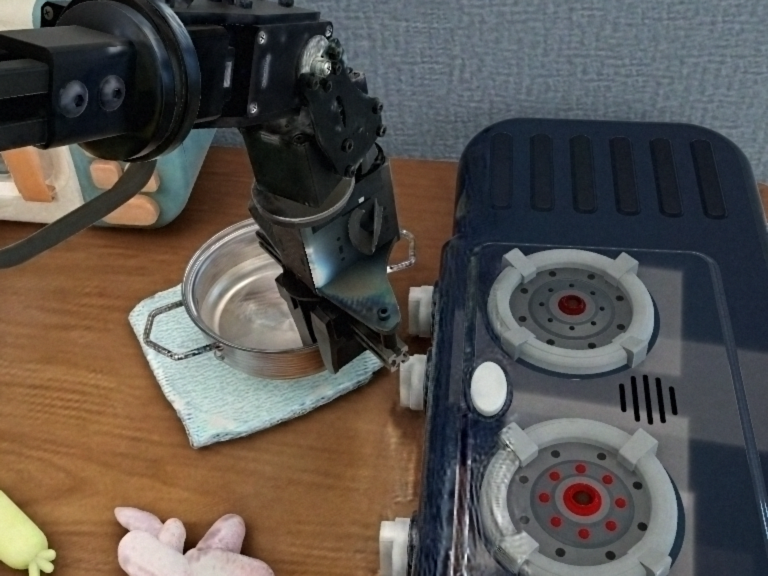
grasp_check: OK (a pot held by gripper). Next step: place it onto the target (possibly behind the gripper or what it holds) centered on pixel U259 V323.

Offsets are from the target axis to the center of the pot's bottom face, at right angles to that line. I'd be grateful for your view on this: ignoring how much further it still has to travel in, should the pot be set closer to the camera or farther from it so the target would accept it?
farther
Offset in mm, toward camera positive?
16 mm
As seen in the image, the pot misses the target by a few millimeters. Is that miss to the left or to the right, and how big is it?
To the right, 16 mm
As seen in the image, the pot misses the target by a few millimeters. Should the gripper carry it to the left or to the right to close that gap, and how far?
To the left, 16 mm
